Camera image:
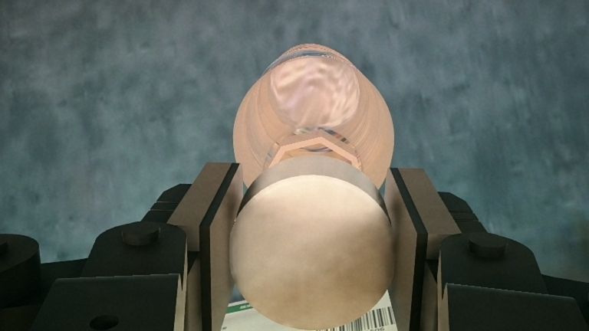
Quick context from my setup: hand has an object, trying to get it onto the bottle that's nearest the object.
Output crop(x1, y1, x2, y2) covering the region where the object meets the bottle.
crop(150, 61, 420, 331)
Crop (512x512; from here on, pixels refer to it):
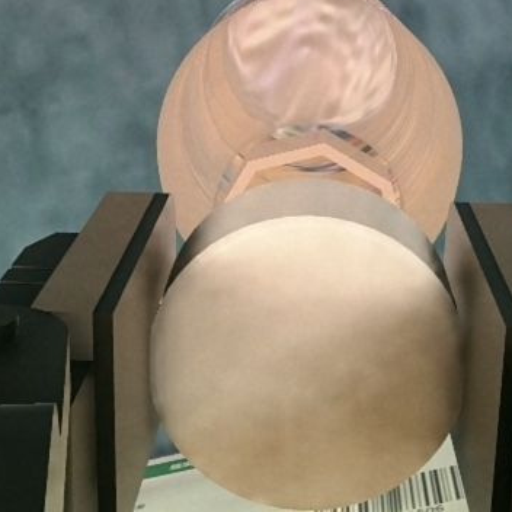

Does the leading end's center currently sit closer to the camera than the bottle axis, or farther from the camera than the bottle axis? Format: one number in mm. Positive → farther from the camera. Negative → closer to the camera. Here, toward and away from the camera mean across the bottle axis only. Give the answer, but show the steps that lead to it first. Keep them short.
Leading end at (307, 316), bottle at (308, 240)
Gap along the axis ≈ 24.5 mm
Pushed straight on, it lands at (308, 253)
Its miss has a component of 12.6 px farther from the camera
Scale that way ≈ 7.69 px/mm
Offset = 12.6 / 7.69 = 1.6 mm
So: 1.6

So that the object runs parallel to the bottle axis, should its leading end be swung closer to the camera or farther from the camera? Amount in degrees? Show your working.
If it were straight, the object would be seen about 19° from end-on
It's seen about 22° from end-on
Its tail end leans 22 - 19 = 3° farther from the camera, so its leading end points closer to the camera
So: 3° farther

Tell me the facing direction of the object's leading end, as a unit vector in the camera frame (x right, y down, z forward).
[0.03, -0.28, 0.96]

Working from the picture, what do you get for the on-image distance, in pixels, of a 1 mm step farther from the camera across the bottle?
7.7

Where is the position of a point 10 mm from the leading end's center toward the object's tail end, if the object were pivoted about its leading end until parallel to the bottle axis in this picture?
(307, 350)

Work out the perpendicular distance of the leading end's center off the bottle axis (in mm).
1.6
